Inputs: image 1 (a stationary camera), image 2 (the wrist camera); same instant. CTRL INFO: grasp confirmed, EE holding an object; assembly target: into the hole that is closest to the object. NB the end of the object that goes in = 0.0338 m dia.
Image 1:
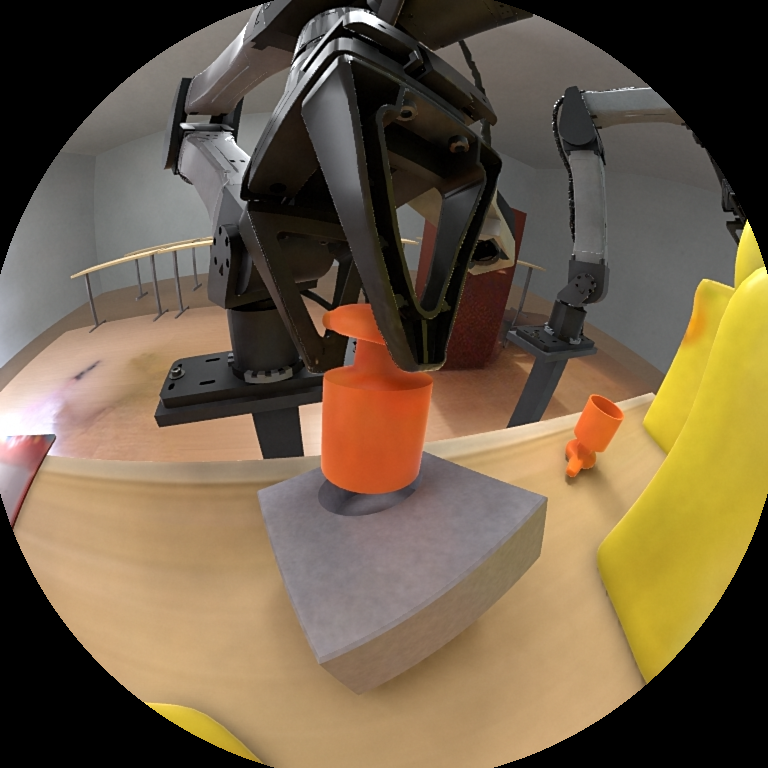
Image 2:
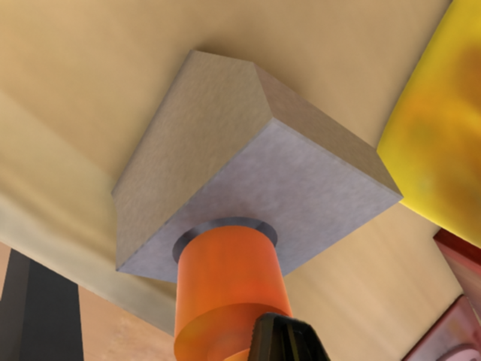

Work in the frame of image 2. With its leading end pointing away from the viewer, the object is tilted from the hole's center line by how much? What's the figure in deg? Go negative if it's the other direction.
16
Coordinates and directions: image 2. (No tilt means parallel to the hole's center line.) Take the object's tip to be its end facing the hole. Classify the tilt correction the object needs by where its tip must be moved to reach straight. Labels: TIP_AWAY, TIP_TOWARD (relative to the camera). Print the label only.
TIP_TOWARD
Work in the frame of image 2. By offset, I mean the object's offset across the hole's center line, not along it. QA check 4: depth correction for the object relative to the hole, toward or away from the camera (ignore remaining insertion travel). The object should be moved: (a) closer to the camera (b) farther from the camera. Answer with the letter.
b
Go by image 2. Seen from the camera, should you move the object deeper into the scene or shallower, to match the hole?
Deeper
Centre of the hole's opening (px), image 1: (369, 482)
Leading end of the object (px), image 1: (370, 464)
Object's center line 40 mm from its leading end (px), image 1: (374, 344)
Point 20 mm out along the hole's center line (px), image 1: (354, 430)
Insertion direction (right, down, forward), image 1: [0.22, 0.96, 0.19]
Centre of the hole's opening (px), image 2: (226, 248)
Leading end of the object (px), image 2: (227, 263)
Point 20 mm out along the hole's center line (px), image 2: (235, 302)
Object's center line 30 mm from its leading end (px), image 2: (241, 344)
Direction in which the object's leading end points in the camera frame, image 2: [-0.15, -0.54, 0.83]
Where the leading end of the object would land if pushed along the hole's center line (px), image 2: (224, 245)
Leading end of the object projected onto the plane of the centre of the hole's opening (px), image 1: (375, 481)
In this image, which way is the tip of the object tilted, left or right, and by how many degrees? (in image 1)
Left, 14 degrees
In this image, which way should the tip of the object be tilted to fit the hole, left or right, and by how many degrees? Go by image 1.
Right, 14 degrees
